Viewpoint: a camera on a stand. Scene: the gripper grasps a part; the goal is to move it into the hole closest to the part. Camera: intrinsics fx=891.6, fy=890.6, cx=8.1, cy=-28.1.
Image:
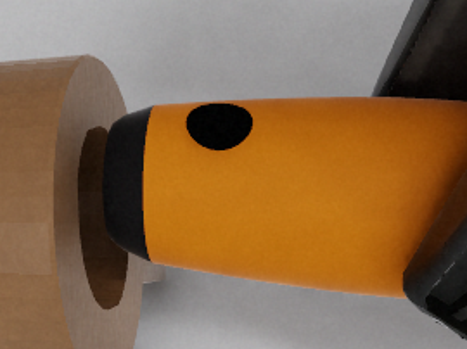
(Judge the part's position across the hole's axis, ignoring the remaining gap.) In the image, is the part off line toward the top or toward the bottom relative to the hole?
Toward the top
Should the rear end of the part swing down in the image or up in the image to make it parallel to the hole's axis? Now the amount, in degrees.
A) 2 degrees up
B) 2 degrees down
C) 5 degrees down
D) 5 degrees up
D
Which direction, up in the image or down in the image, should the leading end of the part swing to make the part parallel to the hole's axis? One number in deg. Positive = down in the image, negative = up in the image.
5
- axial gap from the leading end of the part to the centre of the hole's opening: 4.0 mm
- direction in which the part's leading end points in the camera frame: [-0.95, 0.02, 0.31]
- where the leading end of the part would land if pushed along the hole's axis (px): (86, 181)
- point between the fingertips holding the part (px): (419, 213)
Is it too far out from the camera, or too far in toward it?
Too far in toward the camera, 9.0 mm.
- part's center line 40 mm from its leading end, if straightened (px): (408, 170)
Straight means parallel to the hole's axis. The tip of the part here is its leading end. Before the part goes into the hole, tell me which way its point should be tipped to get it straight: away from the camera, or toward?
Away
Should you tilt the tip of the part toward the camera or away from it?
away
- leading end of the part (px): (112, 180)
